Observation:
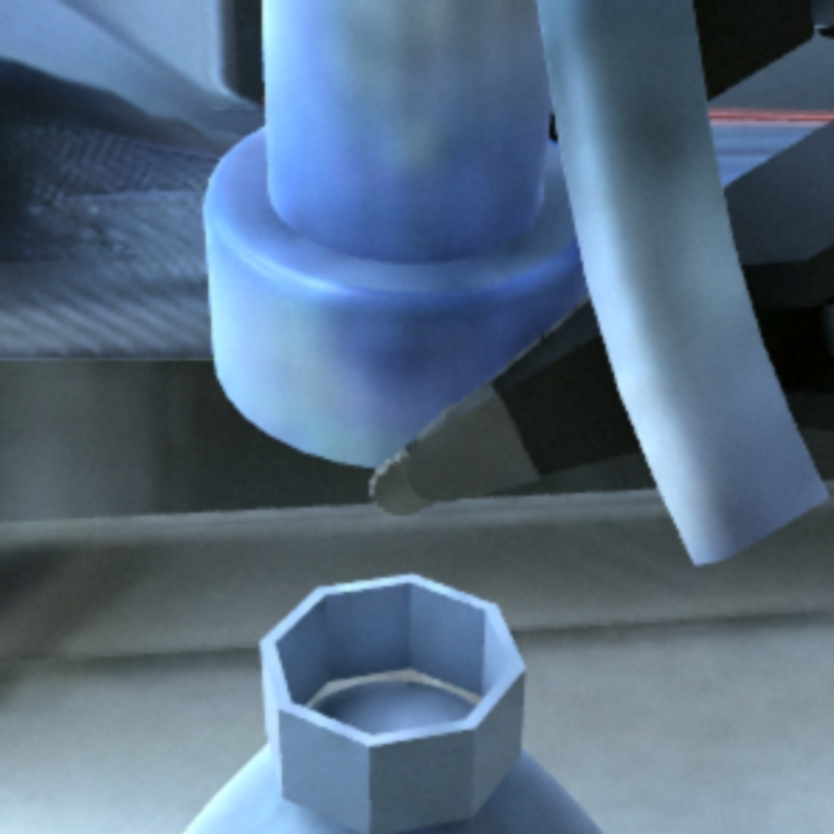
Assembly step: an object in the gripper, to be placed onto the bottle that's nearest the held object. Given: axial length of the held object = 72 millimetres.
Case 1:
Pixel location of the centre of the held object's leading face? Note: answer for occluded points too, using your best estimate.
(401, 349)
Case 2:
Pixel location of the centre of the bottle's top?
(392, 654)
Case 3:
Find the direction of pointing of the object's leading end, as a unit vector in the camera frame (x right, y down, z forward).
[-0.06, 0.75, 0.66]
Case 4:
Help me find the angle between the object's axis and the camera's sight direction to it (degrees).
54
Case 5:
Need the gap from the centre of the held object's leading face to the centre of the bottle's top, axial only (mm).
36.6
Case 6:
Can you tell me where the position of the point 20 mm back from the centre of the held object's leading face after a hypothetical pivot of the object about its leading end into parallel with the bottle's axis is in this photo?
(401, 130)
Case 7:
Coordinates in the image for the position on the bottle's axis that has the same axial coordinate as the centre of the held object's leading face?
(391, 335)
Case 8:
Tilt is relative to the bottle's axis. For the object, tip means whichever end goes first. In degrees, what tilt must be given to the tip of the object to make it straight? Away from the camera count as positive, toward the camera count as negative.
-7°
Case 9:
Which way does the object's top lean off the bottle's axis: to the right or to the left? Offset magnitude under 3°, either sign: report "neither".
neither
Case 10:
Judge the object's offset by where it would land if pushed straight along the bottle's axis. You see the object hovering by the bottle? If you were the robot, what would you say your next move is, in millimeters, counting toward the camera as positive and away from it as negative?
-2.6 mm
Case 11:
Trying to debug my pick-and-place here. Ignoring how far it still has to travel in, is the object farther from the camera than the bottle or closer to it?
Closer
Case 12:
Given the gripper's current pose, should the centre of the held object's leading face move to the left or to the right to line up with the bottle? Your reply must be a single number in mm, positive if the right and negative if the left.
-0.9
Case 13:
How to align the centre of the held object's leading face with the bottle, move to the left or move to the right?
left
